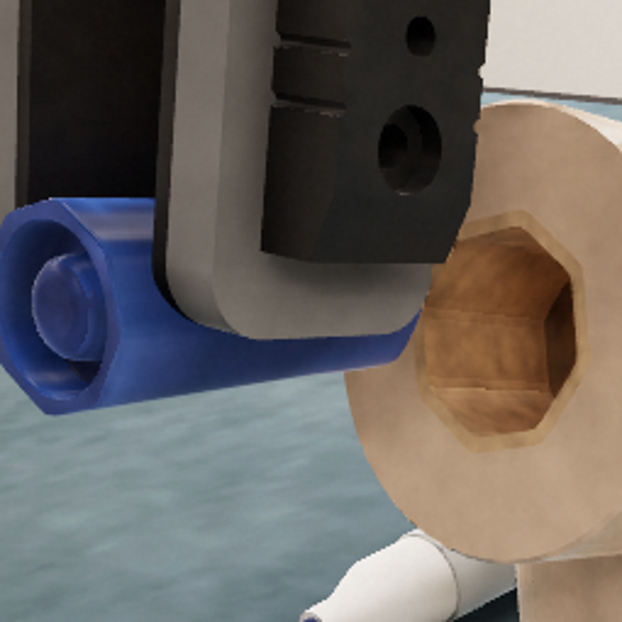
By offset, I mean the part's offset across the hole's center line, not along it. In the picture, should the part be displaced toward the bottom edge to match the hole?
Yes

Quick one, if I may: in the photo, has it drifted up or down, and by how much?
Up, 3 mm

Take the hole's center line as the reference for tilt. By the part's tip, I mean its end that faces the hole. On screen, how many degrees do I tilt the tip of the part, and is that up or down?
8°, down

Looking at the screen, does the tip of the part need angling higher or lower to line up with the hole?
Lower

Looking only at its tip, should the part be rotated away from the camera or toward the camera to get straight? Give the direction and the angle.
Toward the camera, 3°

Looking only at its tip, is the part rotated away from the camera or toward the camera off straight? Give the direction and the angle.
Away from the camera, 3°

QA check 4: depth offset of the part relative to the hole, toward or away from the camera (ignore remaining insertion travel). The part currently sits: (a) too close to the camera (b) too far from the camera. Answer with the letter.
b

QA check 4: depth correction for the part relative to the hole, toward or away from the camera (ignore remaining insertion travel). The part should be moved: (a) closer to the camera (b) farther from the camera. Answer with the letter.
a

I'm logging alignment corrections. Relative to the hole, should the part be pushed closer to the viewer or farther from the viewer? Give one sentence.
It should be pushed closer to the viewer.
